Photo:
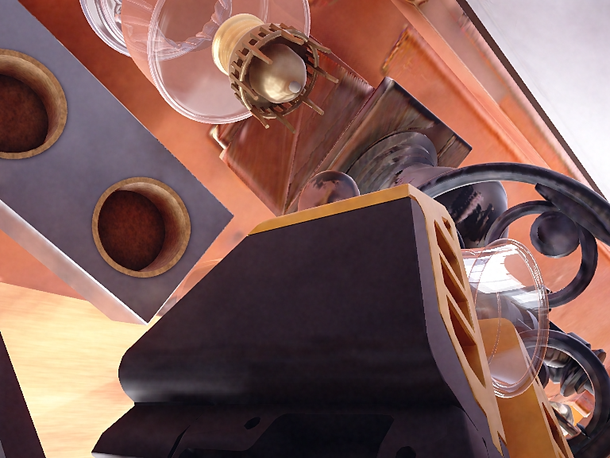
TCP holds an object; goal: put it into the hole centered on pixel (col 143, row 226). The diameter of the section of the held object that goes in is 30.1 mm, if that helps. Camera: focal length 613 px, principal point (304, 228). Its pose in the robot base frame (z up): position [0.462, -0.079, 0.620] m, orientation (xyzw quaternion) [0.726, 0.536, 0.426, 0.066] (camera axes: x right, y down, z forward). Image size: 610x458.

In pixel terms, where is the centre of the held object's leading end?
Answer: (213, 302)

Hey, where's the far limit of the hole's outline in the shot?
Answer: (185, 224)

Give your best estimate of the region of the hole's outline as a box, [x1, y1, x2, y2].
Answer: [97, 182, 185, 271]

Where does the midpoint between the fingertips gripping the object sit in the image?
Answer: (457, 272)

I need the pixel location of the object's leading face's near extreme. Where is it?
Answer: (176, 308)

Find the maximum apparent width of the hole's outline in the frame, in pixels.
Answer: 90

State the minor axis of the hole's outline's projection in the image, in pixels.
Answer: 86

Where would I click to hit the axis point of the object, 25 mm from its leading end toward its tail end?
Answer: (261, 305)

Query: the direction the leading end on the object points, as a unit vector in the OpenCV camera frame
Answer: [-0.68, 0.06, 0.73]

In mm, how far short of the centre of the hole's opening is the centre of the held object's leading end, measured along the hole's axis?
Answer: 26.2 mm

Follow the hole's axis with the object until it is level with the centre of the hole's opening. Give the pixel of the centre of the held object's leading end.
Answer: (182, 301)

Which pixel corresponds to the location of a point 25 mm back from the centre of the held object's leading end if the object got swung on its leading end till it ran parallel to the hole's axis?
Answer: (249, 304)

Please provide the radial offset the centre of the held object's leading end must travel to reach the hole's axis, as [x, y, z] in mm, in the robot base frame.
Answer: [-24.2, -1.3, -18.2]

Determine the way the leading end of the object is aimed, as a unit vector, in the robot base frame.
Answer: [0.50, -0.33, -0.80]

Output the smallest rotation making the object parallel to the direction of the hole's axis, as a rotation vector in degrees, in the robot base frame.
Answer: [5, -5, 5]

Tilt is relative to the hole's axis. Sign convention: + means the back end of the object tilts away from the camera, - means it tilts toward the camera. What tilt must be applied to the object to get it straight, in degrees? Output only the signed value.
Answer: -9

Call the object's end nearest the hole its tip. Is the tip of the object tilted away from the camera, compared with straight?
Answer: No

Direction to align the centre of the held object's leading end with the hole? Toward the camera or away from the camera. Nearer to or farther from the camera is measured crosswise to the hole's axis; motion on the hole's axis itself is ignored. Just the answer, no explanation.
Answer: toward

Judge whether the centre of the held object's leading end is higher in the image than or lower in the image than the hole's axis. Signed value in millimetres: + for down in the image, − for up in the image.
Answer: 27.8

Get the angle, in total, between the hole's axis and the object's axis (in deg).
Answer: 9

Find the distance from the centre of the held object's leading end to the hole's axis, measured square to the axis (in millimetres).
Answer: 30.3
